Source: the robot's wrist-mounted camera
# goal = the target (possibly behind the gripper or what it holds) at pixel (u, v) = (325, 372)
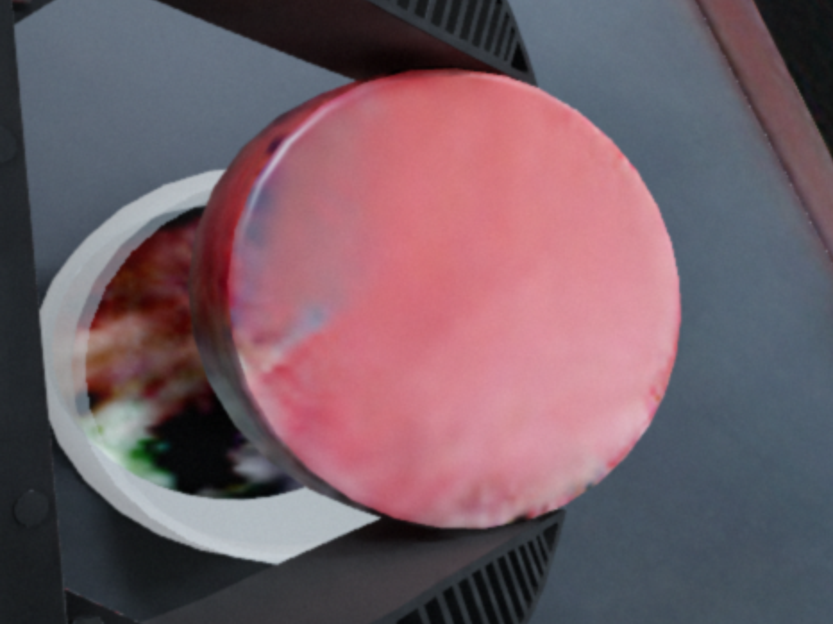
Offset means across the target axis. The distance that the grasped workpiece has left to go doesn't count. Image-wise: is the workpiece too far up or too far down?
Too far up

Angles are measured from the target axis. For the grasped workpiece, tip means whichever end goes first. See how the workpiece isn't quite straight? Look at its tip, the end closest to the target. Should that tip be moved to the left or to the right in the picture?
Right

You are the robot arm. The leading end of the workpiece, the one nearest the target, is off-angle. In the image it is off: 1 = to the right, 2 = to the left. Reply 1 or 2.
2

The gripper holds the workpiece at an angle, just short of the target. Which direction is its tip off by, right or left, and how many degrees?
Left, 8 degrees

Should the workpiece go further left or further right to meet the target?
left
